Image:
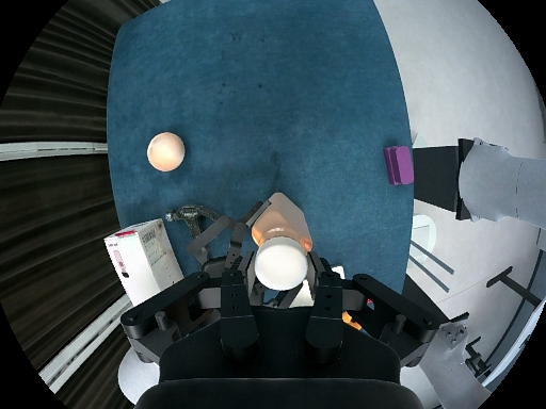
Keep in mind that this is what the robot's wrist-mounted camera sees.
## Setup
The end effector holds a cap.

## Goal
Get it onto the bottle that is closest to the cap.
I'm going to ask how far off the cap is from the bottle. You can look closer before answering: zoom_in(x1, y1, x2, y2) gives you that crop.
zoom_in(200, 200, 310, 310)
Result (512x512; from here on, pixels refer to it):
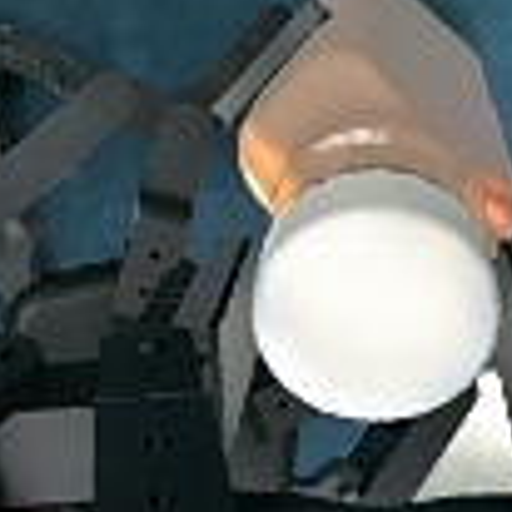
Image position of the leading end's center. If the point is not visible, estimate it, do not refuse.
(376, 277)
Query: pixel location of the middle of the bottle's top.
(376, 250)
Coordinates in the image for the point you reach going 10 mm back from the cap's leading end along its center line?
(376, 307)
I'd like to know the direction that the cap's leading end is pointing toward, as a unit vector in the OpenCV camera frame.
[0.04, -0.23, 0.97]
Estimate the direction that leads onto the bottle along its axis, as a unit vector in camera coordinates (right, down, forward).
[0.07, -0.20, 0.98]
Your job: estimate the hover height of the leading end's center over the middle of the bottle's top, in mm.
10.5
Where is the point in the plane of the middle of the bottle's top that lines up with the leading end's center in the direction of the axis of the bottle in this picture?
(378, 251)
